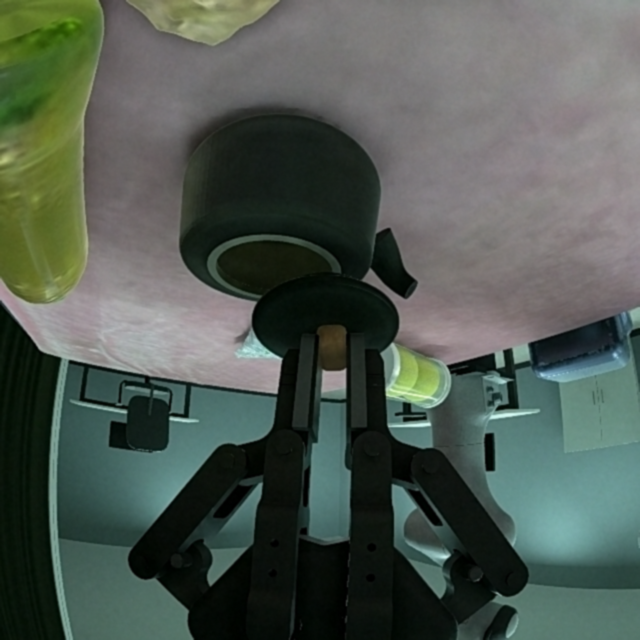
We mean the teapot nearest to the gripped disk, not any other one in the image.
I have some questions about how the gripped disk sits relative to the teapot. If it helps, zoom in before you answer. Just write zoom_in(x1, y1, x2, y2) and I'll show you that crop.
zoom_in(160, 130, 520, 490)
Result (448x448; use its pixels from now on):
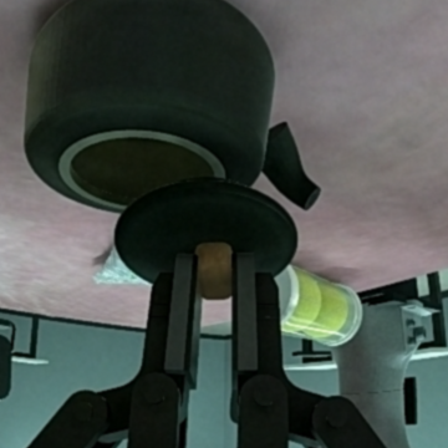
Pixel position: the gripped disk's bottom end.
[206, 219]
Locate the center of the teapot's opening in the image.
[141, 178]
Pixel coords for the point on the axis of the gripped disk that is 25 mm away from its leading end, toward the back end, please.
[205, 282]
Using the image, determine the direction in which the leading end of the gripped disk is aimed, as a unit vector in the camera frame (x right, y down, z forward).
[0.02, -0.80, 0.61]
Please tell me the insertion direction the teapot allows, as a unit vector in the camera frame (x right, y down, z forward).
[0.02, -0.94, 0.35]
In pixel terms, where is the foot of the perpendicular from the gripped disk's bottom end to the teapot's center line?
[138, 211]
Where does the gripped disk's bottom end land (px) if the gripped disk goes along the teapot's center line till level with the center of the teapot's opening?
[206, 186]
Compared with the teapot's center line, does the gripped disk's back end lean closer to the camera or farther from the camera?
Closer
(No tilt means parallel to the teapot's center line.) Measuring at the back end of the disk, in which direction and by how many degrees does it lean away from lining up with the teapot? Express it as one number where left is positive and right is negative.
+2°
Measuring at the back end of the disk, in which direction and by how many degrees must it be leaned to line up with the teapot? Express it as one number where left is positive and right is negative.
-2°
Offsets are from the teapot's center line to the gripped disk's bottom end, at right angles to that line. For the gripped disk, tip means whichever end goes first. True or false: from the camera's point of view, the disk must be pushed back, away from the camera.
False
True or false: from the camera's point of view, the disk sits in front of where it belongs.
False
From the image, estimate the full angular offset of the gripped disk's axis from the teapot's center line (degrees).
17°
